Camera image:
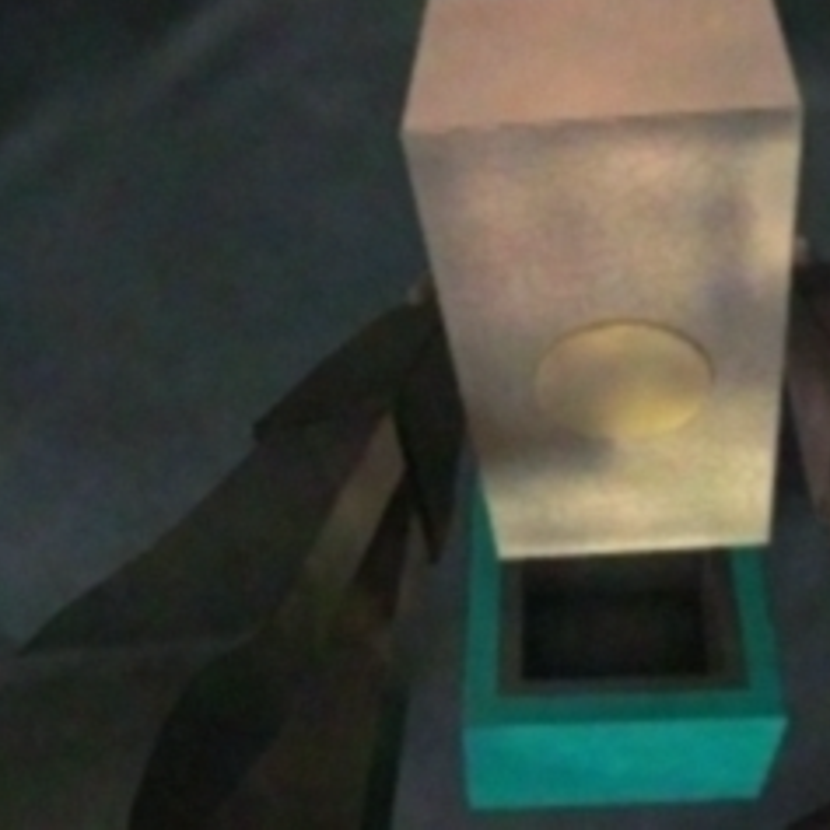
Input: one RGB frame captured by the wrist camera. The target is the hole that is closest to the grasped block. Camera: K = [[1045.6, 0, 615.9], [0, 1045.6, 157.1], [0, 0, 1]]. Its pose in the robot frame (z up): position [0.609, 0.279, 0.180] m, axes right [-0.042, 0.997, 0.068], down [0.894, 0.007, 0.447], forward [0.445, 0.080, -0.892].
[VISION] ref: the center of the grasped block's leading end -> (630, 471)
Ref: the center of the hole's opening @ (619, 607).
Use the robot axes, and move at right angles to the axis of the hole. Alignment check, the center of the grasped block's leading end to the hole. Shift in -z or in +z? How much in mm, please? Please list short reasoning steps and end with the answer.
Move right ≈ 0.8 mm, along [0.04, 0.99, 0.17]
Move away from the camera ≈ 10.3 mm, along [-0.24, 0.17, -0.96]
z: 0.8 × 0.17 + 10.3 × -0.96 = -9.8 mm
=> -z, 9.8 mm
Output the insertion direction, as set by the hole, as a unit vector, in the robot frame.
[0.97, 0.00, -0.24]
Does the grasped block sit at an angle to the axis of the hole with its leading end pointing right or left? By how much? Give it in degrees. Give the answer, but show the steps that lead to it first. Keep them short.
Leading end at (630, 471)
50 mm back along its center line: (610, 199)
If it were straight, that would be at (661, 202)
The difference has a component of 50.9 px left
At about 9.49 px/mm, that's 50.9 / 9.49 = 5.4 mm
Its tail end leans asin(5.4 / 50) = 6° that way, so its leading end points right
=> Right, 6°
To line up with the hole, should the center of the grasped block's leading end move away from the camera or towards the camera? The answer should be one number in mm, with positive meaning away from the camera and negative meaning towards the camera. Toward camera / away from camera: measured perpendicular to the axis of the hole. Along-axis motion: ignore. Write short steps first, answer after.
Leading end at (630, 471), hole at (619, 607)
Gap along the axis ≈ 58.6 mm
Pushed straight in, it lands at (608, 664)
Its miss has a component of 58.3 px towards the camera
Scale that way ≈ 5.64 px/mm
Offset = 58.3 / 5.64 = 10.3 mm
=> 10.3
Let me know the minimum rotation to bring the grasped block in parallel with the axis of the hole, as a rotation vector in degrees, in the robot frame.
[-1, 1, -6]
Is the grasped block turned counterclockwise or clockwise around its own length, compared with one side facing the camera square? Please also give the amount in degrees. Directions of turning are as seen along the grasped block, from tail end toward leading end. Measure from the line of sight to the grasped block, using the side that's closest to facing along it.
Clockwise, 1°
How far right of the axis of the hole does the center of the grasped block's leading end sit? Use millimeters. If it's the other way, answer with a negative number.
-0.8
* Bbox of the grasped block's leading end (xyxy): [499, 394, 769, 559]
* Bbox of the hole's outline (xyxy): [519, 542, 726, 680]
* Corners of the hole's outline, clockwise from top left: (521, 546), (708, 542), (726, 674), (519, 680)
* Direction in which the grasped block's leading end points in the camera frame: [0.05, 0.77, 0.64]
